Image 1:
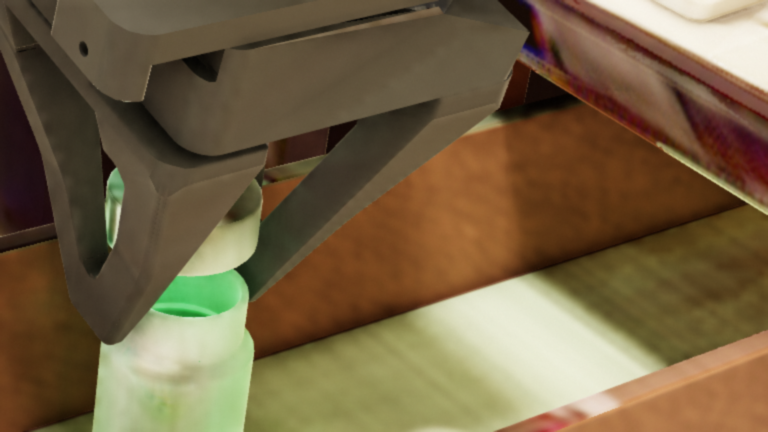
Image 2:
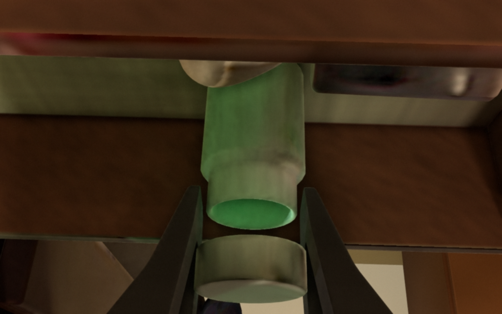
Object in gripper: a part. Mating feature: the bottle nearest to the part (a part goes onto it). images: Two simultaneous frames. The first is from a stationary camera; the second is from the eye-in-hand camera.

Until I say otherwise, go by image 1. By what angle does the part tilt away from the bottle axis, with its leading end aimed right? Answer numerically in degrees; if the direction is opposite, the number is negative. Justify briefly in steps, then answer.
Leading end at [180, 236]
10 mm back along its center line: [185, 191]
If it were straight, that would be at [185, 191]
The difference has a component of 0.6 px left
At about 5.3 px/mm, that's 0.6 / 5.3 = 0.1 mm
Its rear end leans asin(0.1 / 10) = 1° that way, so its leading end points right
Answer: 1

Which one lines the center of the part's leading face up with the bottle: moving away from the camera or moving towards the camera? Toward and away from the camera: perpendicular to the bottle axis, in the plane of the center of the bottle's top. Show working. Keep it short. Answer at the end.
Image 1: leading end at [180, 236], bottle at [185, 285]
Image 2: leading end at [251, 251], bottle at [251, 215]
Let g be the gap along the axis, d the offset away from image 1's camera, and s the offset to the right in image 1
s ≈ -2.0 mm
In image 1 it looks 9.1 mm out along the axis: 0.85 g + 0.53 d = 9.1
In image 2 it looks 0.2 mm across the axis (right is positive): -0.61 d - 0.79 s = 0.2
Solving: g = 9.3 mm, d = 2.3 mm
Answer: Towards

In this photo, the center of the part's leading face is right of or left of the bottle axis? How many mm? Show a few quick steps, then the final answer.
Leading end at [180, 236], bottle at [185, 285]
Gap along the axis ≈ 9.3 mm
Pushed straight on, it lands at [175, 278]
Its miss has a component of 10.1 px left
Scale that way ≈ 5.19 px/mm
Offset = 10.1 / 5.19 = 1.9 mm
Answer: 1.9 mm left

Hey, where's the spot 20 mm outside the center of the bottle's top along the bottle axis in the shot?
[195, 195]

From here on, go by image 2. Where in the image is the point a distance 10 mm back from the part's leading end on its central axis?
[250, 288]

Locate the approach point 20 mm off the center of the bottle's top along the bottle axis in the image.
[249, 288]

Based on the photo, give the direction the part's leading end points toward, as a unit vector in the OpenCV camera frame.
[0.02, -0.89, 0.46]

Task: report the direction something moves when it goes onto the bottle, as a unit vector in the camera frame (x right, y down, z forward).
[0.03, -0.89, 0.46]

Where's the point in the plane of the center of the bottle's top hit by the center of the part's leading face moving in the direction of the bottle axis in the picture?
[252, 218]
